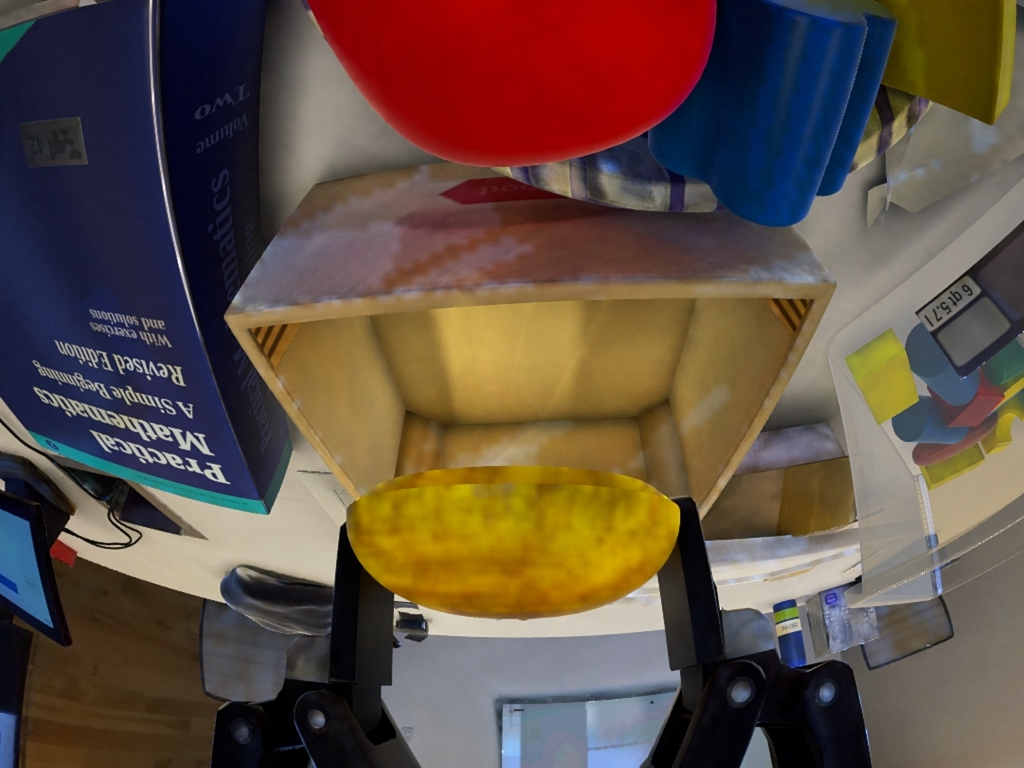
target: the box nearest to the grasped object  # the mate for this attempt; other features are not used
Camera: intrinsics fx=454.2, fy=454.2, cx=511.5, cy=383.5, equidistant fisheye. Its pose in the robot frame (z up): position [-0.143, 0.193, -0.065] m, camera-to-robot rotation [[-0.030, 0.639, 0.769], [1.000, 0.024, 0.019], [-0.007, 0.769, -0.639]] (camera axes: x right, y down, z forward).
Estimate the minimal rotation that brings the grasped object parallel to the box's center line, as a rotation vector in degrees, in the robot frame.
[1, -11, 0]
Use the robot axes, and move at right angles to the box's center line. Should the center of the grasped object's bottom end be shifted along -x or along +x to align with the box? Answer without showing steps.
+x
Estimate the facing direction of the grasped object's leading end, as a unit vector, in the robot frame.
[-0.19, -0.01, -0.98]
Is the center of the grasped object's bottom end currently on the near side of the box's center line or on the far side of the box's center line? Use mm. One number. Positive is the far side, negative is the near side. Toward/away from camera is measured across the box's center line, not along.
-23.5
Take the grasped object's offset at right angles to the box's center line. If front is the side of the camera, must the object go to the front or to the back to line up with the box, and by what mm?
To the back, 23.5 mm.
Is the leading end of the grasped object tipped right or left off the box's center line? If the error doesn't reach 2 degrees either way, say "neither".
neither
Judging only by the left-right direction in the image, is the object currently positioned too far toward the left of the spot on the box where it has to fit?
Yes
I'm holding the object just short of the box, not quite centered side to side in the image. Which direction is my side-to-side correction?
Rightward.
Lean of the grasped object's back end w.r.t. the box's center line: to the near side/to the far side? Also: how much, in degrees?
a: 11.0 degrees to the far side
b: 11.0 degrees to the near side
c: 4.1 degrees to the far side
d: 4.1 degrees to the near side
a
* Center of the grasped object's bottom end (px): (512, 510)
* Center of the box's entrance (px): (536, 466)
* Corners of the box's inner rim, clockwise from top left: (243, 326), (816, 298), (687, 528), (396, 538)
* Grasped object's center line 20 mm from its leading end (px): (512, 601)
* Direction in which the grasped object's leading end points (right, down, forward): [0.00, -0.88, 0.48]
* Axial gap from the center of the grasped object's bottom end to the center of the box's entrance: 24.3 mm
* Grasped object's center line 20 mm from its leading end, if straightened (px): (512, 598)
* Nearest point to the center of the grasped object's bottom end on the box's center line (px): (538, 545)
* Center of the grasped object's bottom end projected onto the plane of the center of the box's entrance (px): (513, 420)
